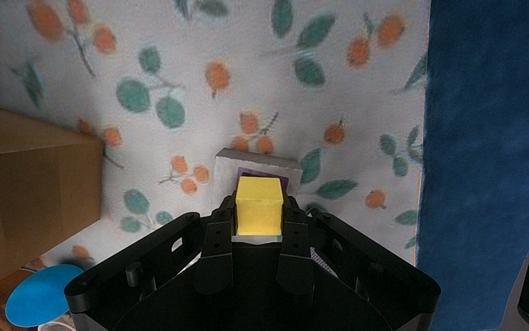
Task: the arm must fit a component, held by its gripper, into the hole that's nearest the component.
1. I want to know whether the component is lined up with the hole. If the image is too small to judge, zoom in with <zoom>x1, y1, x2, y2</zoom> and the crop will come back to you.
<zoom>200, 130, 310, 240</zoom>
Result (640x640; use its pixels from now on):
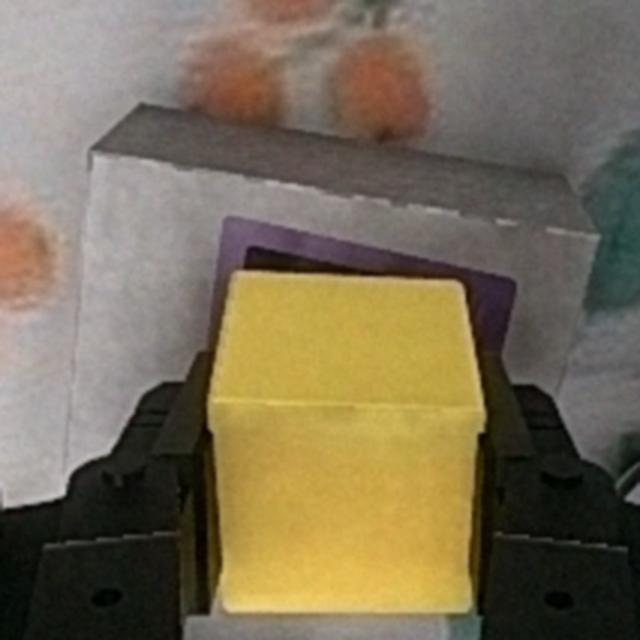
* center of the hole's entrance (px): x=348, y=380
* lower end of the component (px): x=349, y=371
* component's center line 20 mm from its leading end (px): x=347, y=449
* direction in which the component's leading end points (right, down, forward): [-0.01, -0.42, 0.91]
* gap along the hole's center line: 0.39 cm
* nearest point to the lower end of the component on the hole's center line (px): x=347, y=391
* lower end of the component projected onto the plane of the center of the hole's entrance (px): x=350, y=359
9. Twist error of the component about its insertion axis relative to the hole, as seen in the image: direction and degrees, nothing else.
counterclockwise 10°
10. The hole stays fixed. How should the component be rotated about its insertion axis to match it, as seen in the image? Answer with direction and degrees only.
clockwise 10 degrees
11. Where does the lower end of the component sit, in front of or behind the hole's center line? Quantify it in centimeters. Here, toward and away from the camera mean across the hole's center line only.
in front, 0.38 cm
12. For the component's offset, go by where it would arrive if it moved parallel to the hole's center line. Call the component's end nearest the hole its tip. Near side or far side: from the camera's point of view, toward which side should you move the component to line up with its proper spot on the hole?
Far side
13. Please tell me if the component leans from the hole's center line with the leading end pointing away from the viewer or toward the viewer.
toward
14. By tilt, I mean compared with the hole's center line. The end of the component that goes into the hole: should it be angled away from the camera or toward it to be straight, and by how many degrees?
Away from the camera, 6°
